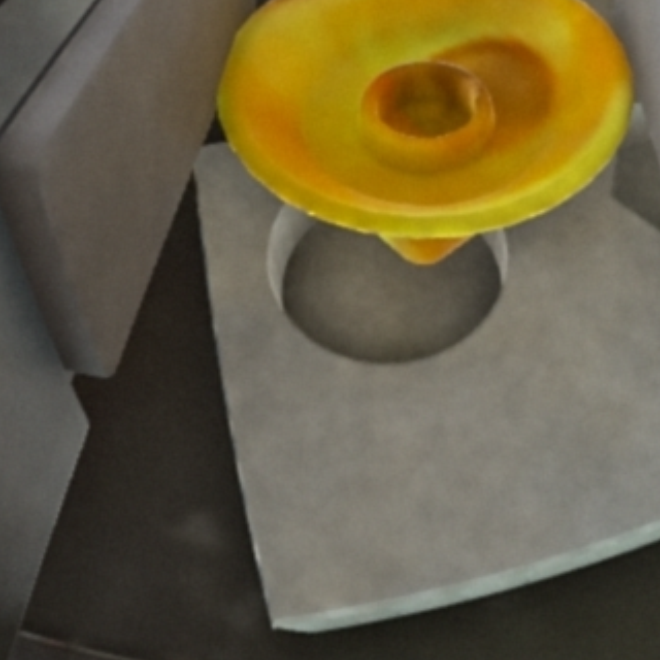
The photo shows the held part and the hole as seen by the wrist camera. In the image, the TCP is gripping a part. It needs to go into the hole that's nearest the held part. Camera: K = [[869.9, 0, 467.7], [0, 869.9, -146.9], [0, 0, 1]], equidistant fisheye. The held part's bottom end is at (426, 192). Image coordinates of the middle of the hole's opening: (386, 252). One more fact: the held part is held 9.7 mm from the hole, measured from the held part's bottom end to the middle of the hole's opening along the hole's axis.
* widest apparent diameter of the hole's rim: 241 px
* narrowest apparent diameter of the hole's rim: 209 px
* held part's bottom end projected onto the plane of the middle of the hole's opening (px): (428, 234)
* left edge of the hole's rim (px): (266, 257)
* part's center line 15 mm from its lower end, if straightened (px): (423, 109)
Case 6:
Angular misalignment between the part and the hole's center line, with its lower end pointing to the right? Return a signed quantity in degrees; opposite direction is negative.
-1
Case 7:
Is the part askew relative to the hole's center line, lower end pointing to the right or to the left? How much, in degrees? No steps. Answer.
left, 1°
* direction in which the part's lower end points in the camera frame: [-0.02, 0.89, 0.45]
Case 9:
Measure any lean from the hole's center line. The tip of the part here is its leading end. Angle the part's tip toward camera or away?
away
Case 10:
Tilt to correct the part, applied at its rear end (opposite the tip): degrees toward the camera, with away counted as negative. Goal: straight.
11°
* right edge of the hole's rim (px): (506, 242)
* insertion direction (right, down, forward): [-0.02, 0.79, 0.62]
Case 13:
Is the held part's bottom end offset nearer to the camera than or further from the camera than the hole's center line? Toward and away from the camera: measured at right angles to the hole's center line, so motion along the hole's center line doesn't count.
further
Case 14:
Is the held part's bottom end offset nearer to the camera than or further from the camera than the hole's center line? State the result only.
further
